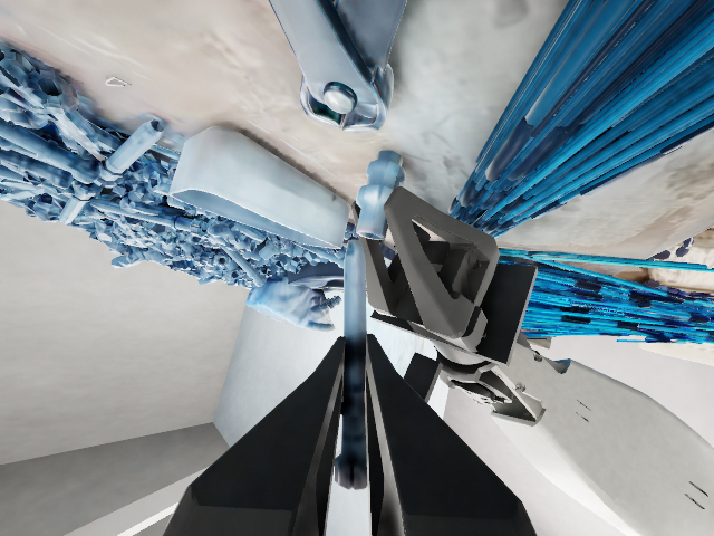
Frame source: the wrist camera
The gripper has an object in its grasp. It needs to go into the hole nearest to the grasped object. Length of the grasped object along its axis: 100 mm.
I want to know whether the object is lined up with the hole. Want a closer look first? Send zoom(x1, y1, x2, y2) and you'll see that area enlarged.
zoom(310, 210, 430, 330)
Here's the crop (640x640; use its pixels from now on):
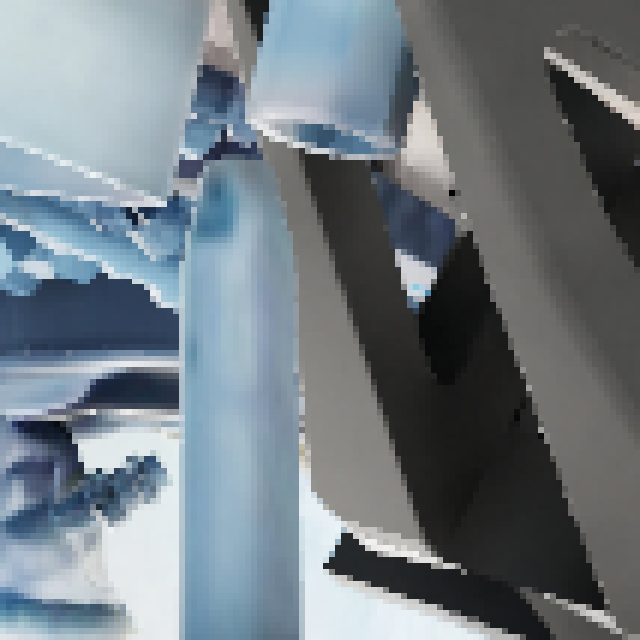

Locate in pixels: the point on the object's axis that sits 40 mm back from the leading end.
(241, 603)

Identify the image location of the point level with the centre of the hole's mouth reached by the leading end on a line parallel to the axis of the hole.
(250, 120)

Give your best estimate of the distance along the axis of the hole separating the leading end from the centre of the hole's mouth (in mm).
5.0 mm

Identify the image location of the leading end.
(237, 170)

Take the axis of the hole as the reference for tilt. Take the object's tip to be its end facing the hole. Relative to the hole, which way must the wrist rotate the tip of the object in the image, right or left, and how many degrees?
Right, 13.5 degrees

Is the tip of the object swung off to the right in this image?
No.

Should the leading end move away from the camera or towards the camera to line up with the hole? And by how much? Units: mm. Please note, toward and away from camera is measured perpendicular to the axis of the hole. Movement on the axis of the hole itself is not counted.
Unclear from this view: probably between 6.0 mm towards and 5.0 mm away. A closer look or another angle would help.

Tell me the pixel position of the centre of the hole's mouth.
(322, 137)

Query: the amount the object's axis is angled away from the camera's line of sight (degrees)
68.2 degrees

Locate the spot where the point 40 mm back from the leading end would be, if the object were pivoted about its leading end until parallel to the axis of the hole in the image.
(135, 588)

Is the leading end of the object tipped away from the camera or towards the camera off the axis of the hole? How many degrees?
Away, 12.0 degrees

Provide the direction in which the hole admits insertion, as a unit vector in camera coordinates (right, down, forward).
[0.23, -0.97, 0.08]

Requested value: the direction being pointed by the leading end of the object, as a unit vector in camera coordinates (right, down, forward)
[-0.01, -0.96, 0.27]
